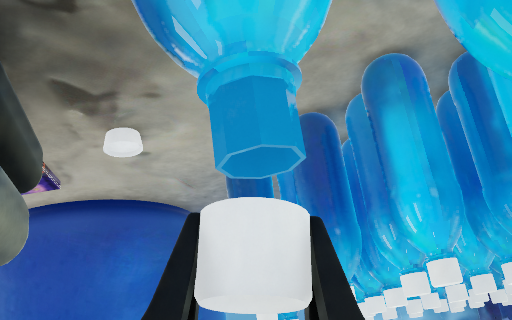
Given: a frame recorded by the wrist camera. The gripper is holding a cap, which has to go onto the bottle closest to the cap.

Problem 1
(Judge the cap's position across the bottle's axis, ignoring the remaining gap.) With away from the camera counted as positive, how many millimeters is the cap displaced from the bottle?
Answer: 6 mm
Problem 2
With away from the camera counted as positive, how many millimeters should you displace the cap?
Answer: -6 mm
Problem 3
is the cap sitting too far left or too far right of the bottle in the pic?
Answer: too far left
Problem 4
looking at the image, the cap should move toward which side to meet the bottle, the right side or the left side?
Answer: the right side
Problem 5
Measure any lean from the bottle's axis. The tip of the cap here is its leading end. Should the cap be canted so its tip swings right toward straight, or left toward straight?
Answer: Left
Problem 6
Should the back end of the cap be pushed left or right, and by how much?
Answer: Right, 8°
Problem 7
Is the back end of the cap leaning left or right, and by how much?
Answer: Left, 8°
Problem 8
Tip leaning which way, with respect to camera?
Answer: Away from the camera.
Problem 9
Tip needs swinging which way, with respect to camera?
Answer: Toward the camera.
